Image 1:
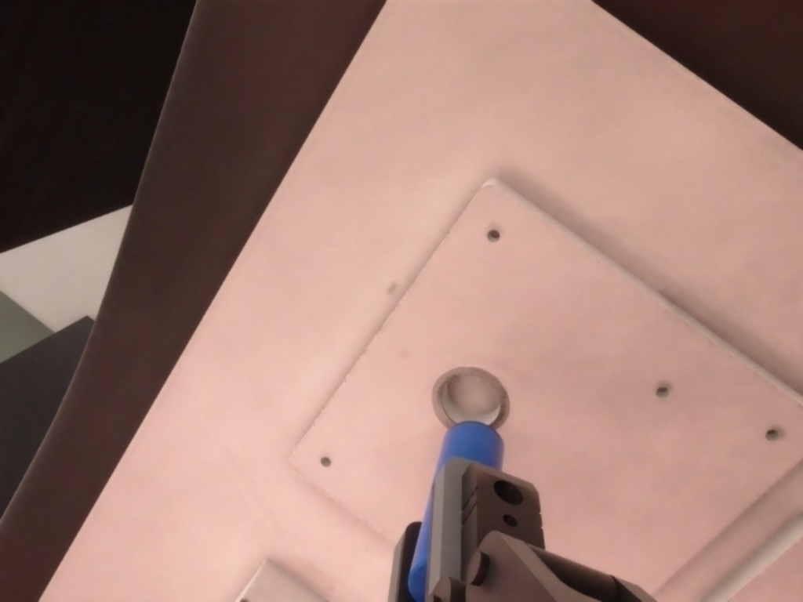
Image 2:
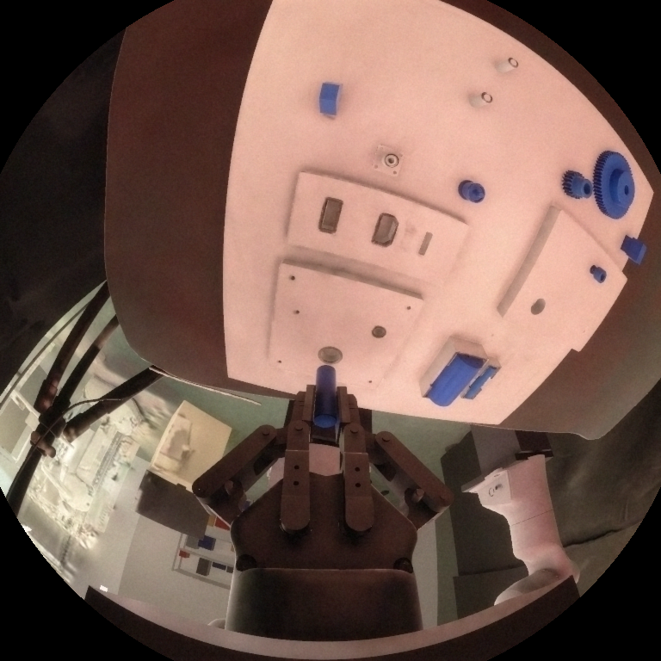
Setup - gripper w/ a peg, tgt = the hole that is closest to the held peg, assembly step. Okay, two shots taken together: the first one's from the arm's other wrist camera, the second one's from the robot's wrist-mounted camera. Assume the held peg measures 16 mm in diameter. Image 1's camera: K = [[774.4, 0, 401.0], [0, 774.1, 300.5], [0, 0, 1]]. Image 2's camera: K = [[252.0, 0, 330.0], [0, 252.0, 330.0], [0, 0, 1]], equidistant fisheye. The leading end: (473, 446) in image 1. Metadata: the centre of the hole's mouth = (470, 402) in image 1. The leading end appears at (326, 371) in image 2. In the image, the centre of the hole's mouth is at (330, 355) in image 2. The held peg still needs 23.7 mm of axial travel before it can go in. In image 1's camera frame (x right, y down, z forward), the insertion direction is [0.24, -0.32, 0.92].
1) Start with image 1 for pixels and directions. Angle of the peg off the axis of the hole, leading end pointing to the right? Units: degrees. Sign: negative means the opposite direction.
-4

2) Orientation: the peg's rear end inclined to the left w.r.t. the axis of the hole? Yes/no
no

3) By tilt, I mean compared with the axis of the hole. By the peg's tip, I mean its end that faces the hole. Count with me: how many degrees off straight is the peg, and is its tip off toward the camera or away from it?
5 degrees, toward the camera.

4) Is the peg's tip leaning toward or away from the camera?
It's leaning toward the camera.
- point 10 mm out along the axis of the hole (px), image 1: (464, 419)
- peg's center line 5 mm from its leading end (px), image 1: (471, 457)
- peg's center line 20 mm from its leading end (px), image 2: (325, 389)
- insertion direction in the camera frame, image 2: [0.08, -0.62, 0.78]
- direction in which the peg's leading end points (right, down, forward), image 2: [0.00, -0.55, 0.83]
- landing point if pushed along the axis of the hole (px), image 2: (328, 351)
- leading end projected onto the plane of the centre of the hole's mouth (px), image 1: (486, 405)
